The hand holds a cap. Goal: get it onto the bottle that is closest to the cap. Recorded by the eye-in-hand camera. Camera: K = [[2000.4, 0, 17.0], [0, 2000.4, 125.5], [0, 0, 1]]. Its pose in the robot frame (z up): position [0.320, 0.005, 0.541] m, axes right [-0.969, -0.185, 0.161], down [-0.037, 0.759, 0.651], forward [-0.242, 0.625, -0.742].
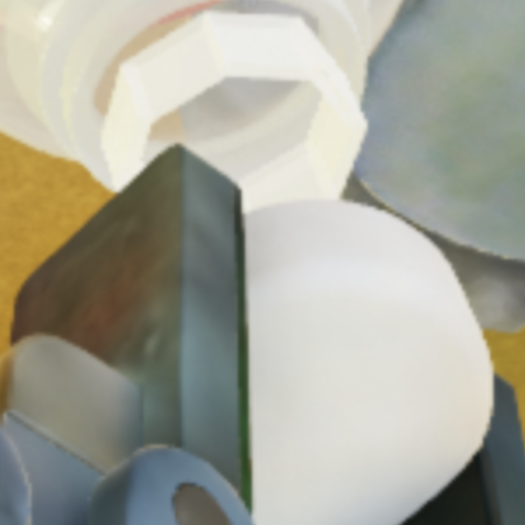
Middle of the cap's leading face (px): [298, 345]
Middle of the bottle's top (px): [241, 158]
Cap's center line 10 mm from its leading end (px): [323, 415]
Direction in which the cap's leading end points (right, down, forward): [-0.07, -0.45, 0.89]
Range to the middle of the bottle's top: 17.9 cm
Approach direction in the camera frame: [-0.16, -0.65, 0.74]
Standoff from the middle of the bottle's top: 18.8 mm
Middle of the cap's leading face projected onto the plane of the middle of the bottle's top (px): [243, 192]
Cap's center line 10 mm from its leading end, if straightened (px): [331, 437]

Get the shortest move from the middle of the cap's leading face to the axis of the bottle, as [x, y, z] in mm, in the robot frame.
[1.2, -3.9, 0.0]

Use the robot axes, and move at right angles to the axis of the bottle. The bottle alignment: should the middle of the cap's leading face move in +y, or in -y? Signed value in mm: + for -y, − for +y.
+3.9

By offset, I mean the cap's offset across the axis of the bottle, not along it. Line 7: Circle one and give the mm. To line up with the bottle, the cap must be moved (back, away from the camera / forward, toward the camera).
Forward, toward the camera, 4.0 mm

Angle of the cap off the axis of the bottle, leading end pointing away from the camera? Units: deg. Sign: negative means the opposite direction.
+15

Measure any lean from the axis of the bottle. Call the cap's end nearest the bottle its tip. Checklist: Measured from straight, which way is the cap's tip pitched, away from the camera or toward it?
The tip is pitched 15° away from the camera.

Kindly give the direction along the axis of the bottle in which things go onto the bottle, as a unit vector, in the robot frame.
[0.00, 0.00, -1.00]

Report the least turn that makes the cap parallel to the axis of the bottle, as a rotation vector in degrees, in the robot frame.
[-13, -7, 0]
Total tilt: 15 degrees
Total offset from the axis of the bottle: 4.1 mm
